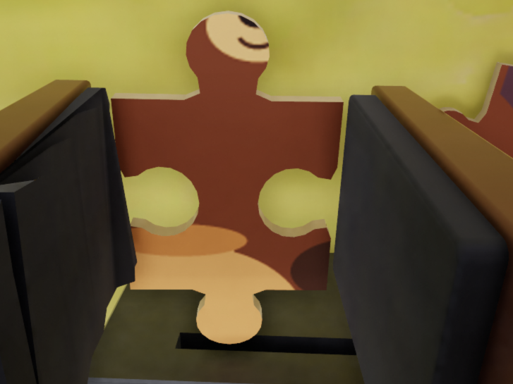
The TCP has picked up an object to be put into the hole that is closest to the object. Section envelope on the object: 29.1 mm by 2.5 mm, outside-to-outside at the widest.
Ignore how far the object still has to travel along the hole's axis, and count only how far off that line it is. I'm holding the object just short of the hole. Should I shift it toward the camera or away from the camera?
I should shift it away from the camera.

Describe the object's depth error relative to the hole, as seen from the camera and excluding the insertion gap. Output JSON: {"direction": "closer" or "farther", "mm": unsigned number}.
{"direction": "closer", "mm": 1.8}

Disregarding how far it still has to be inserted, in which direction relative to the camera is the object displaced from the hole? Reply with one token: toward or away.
toward

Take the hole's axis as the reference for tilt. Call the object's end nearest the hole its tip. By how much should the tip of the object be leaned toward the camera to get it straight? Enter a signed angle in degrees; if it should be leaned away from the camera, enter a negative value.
2°

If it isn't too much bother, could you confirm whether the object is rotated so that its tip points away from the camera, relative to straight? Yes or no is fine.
Yes

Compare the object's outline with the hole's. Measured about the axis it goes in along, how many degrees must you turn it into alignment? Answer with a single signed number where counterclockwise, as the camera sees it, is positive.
-4 degrees

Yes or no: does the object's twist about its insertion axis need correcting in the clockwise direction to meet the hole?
Yes

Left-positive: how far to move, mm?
-6.4 mm
